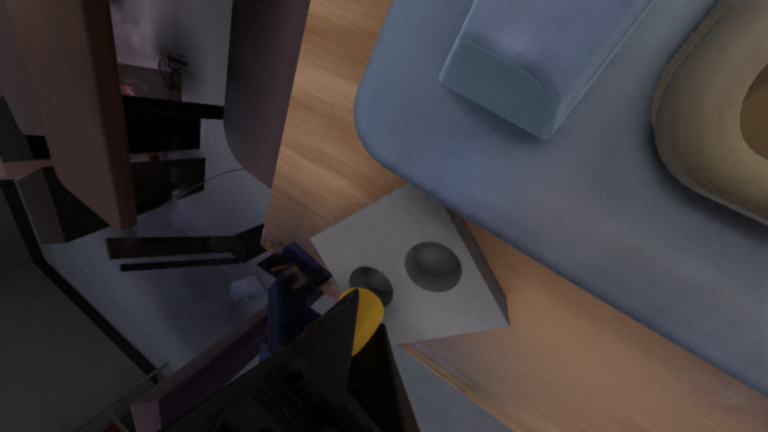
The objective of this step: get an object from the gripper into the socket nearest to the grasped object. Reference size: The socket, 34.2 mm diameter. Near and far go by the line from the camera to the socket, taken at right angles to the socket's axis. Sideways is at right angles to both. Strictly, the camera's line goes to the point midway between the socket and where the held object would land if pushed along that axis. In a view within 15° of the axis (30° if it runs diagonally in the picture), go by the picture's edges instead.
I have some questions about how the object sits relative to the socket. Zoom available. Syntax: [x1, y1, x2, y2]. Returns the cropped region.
[300, 250, 430, 380]
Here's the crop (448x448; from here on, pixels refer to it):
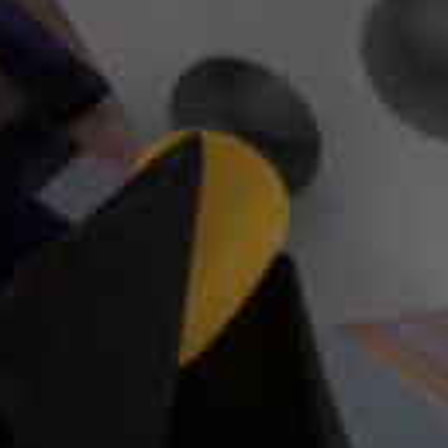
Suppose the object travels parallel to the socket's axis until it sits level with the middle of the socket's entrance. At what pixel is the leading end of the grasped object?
(227, 172)
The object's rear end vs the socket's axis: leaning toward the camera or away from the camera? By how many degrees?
Toward, 6°
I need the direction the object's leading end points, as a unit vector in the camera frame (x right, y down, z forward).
[0.21, -0.32, 0.93]
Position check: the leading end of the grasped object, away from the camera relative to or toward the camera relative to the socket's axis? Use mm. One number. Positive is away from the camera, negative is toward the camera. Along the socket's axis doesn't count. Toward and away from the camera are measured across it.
12.0
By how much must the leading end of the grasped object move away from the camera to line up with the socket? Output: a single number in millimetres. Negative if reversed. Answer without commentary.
-12.0
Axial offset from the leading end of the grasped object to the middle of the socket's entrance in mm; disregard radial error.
7.4 mm
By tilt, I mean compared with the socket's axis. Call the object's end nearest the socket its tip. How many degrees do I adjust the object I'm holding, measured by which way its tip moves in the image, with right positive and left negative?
9°
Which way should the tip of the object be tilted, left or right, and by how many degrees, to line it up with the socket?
Right, 9 degrees
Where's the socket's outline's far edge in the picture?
(208, 179)
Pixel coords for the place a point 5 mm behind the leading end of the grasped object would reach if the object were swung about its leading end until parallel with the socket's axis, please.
(199, 212)
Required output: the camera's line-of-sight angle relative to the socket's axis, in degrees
44°
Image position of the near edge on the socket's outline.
(280, 77)
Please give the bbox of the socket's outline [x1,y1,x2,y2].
[169, 56, 321, 201]
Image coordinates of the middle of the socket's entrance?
(242, 130)
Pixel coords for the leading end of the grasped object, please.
(211, 195)
